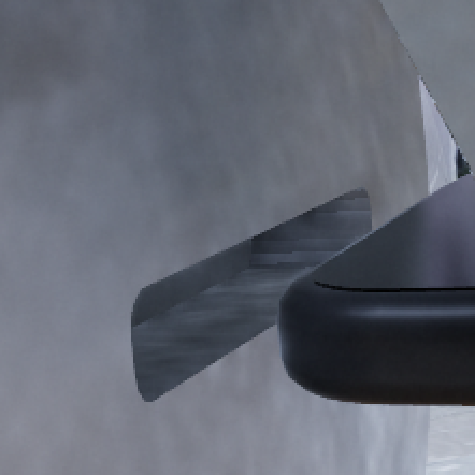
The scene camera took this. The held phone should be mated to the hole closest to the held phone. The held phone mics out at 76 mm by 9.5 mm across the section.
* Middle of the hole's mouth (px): (275, 275)
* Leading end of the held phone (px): (371, 265)
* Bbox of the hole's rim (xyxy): [134, 187, 370, 396]
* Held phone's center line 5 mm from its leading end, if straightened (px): (420, 264)
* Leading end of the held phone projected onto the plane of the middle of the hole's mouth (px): (256, 269)

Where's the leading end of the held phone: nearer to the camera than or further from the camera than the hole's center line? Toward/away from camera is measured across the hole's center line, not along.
Nearer

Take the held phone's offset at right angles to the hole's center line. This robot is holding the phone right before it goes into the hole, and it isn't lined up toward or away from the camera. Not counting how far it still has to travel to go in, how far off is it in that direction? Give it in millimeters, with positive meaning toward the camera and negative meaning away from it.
+6.0 mm

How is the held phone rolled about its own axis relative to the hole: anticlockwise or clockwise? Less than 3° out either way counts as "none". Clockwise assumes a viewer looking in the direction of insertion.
none

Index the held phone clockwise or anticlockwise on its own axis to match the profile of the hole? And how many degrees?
2° clockwise

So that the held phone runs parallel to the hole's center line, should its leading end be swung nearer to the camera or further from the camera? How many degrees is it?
1° nearer

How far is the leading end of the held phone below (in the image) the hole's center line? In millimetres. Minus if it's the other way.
-0.7

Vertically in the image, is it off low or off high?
High
